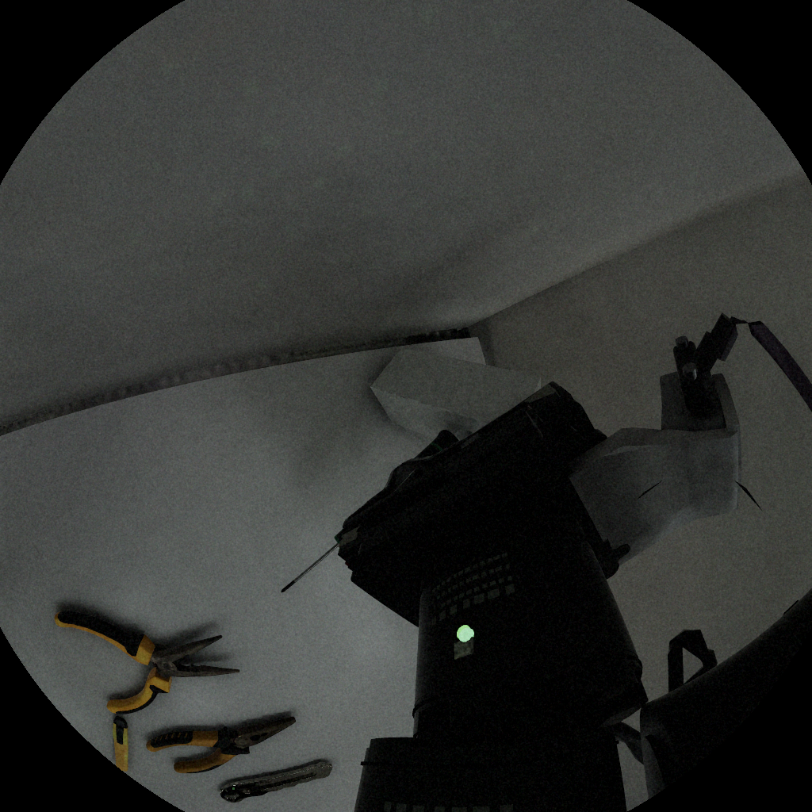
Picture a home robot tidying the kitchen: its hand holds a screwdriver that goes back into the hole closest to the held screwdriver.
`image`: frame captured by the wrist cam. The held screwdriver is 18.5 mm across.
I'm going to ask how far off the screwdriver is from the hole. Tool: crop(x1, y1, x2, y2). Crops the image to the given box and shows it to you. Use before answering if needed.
crop(410, 370, 520, 480)
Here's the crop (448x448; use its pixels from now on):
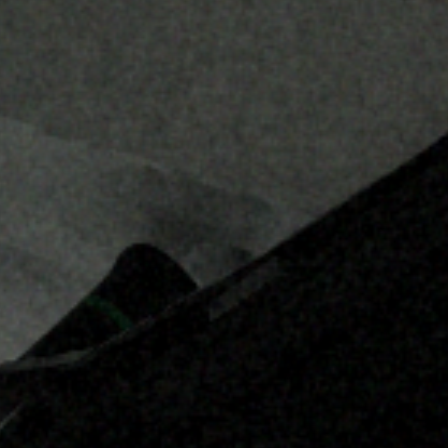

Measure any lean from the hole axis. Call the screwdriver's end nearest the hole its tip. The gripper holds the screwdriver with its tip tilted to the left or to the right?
The tip is tilted to the right.
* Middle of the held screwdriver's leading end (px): (173, 281)
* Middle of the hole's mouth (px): (249, 286)
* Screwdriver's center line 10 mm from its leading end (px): (131, 322)
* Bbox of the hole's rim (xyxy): [188, 242, 311, 327]
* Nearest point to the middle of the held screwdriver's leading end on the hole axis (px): (233, 313)
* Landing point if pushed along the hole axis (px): (189, 254)
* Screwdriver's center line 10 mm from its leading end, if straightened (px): (143, 331)
